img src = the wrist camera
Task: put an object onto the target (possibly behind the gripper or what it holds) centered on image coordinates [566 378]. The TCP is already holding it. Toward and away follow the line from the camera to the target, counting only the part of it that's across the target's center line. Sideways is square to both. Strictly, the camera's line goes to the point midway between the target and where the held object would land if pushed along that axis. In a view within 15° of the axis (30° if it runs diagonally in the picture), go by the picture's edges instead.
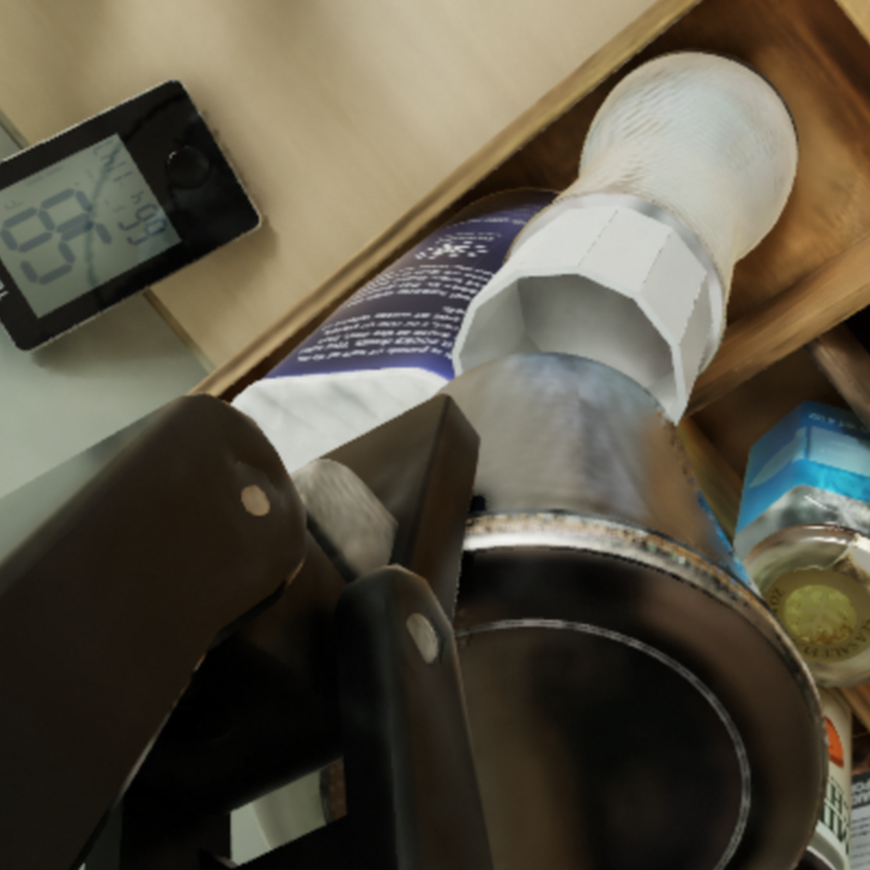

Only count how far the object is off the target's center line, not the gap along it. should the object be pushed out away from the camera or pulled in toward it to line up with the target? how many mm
pulled in toward the camera, 11 mm

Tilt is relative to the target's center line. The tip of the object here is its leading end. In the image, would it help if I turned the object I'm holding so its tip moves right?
Yes

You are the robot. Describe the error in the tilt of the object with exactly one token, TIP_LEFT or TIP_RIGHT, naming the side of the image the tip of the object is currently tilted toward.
TIP_LEFT

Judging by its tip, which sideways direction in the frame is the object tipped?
Left
